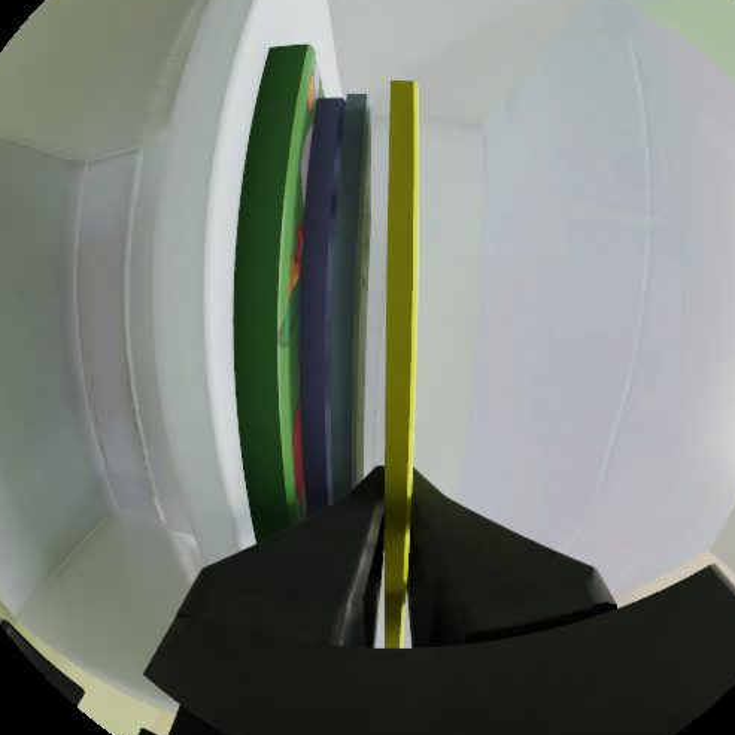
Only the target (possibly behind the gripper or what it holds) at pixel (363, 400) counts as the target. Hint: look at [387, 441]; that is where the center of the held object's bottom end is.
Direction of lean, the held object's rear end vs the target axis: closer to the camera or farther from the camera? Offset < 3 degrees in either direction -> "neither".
closer

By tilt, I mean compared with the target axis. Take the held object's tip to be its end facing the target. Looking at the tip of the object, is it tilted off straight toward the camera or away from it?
Away

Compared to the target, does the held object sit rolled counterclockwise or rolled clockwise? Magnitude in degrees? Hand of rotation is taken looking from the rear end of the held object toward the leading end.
0 degrees

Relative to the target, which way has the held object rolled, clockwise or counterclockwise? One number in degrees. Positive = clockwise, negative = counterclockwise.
0

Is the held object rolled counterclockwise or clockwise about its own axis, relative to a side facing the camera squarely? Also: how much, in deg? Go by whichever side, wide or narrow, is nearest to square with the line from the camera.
counterclockwise, 25 degrees
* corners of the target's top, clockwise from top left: [373, 93], [363, 664], [363, 491], [370, 218]
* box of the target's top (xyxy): [363, 93, 373, 664]
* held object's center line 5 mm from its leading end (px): [398, 441]
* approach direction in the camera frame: [-1.00, -0.03, -0.07]
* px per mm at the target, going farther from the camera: 0.1
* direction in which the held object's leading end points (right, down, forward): [-1.00, -0.01, -0.01]
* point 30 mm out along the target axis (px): [430, 400]
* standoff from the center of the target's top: 0.0113 m
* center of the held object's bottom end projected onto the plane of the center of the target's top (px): [363, 441]
